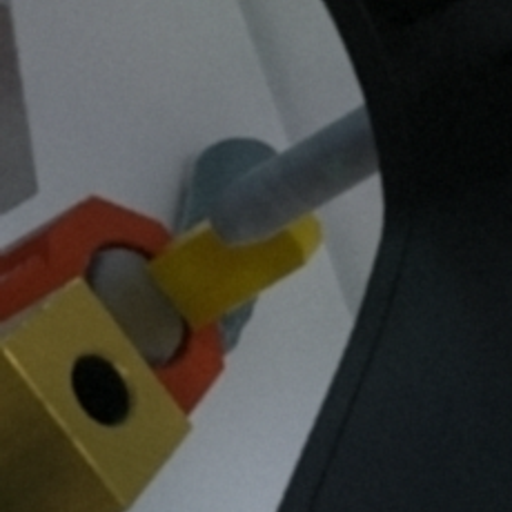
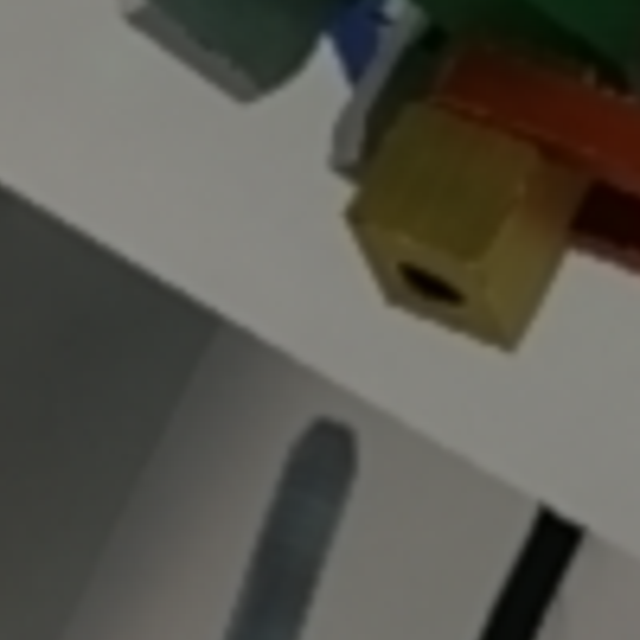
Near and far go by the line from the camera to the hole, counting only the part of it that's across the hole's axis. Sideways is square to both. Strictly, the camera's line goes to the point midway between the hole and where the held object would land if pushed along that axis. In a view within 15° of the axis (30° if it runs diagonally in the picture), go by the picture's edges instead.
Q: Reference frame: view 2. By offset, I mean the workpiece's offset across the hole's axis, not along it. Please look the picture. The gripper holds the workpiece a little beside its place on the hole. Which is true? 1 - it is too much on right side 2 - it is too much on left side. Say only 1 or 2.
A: 2
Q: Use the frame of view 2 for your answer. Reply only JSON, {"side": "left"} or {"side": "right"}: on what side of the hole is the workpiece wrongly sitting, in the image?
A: {"side": "left"}
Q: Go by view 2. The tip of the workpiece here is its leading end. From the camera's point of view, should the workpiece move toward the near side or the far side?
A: Toward the far side.
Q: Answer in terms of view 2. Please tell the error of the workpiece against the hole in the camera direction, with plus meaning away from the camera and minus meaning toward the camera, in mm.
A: -9 mm
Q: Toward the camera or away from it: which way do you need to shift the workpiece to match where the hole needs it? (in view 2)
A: Away
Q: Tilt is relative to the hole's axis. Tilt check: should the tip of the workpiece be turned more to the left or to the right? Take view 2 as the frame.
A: right
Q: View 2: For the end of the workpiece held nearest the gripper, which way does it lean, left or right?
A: right
